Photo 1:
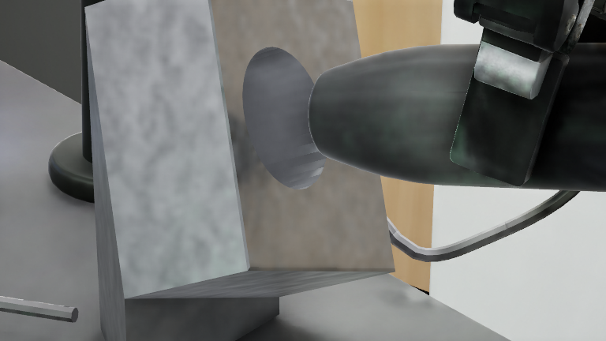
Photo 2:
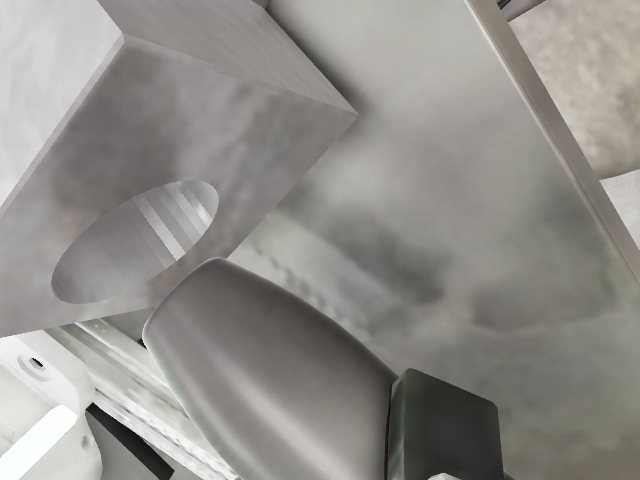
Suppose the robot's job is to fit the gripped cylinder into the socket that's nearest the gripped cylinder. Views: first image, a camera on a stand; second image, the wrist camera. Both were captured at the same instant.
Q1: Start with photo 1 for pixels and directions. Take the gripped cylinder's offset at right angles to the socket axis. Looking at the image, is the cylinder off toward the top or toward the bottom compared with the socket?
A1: It's off toward the bottom of the image.
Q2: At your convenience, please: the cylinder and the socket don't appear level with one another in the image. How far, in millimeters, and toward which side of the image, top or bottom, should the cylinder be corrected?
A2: Toward the top, 2 mm
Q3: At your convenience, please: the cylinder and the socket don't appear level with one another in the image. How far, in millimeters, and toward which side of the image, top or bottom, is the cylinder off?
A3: Toward the bottom, 2 mm
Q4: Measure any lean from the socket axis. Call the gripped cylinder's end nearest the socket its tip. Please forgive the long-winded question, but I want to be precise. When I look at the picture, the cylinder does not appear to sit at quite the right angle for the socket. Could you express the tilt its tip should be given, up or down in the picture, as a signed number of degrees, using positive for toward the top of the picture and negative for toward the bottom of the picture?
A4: -14°
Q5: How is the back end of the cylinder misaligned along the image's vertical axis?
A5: Tilted down
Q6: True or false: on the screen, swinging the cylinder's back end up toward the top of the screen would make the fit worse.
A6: False
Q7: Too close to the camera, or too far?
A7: Too close.
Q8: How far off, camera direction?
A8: 1 mm too close to the camera.
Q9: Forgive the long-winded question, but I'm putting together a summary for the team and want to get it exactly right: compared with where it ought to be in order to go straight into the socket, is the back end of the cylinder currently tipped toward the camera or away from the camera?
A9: Away
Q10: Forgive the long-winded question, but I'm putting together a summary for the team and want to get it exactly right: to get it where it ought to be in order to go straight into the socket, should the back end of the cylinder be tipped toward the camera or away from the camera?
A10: Toward
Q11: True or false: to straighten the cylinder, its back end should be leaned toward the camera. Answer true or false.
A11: true
